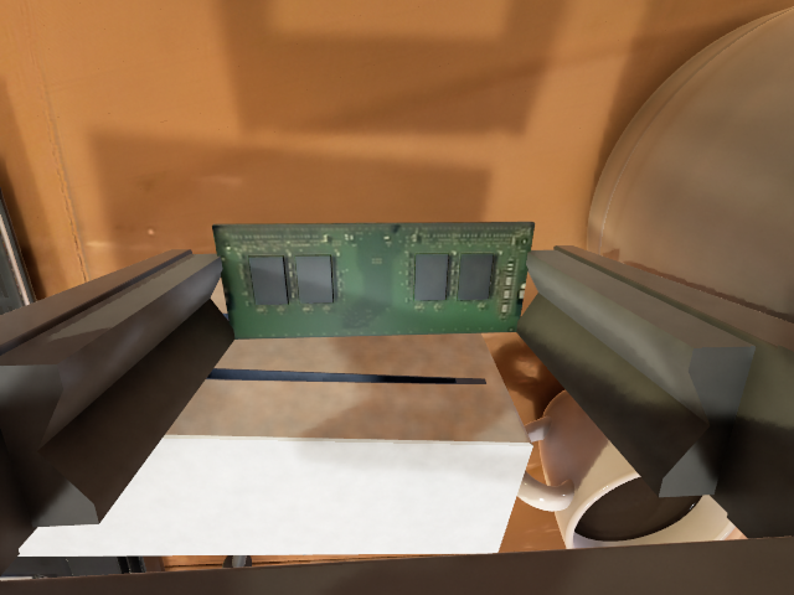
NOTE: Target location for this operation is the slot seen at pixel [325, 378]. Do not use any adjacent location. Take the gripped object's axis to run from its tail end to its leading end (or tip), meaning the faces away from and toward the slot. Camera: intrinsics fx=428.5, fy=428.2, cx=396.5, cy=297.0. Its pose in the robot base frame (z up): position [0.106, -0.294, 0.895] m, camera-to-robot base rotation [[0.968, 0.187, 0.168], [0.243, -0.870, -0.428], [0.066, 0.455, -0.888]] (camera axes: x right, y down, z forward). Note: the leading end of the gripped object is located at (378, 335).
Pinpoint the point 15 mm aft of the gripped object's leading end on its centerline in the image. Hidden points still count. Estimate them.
(378, 279)

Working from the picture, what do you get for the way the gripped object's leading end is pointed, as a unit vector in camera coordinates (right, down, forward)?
[-0.01, 0.90, 0.44]

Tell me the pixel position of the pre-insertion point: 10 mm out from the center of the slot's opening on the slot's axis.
(326, 347)

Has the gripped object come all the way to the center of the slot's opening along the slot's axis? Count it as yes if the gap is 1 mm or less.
No

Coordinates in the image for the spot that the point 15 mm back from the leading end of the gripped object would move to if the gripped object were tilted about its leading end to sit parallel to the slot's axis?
(383, 280)

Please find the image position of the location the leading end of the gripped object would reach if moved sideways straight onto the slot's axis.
(327, 323)

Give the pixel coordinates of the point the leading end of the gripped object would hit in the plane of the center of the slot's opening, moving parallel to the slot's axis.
(373, 390)

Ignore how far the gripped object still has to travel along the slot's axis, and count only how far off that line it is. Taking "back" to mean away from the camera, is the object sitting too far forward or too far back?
too far forward

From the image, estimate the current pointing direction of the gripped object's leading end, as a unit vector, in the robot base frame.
[0.23, -0.97, 0.02]

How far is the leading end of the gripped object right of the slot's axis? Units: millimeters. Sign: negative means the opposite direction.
13

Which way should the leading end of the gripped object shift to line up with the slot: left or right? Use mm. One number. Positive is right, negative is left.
-13

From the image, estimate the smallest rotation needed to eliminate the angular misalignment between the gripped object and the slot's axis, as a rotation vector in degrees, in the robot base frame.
[1, 0, -5]

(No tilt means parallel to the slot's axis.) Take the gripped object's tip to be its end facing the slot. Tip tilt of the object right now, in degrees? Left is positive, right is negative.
-5°

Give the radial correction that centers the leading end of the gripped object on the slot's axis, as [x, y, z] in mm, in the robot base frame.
[-12.7, -1.9, -4.5]

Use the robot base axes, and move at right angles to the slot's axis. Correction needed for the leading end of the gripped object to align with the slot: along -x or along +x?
-x

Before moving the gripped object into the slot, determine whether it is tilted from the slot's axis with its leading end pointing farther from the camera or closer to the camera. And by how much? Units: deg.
1° closer
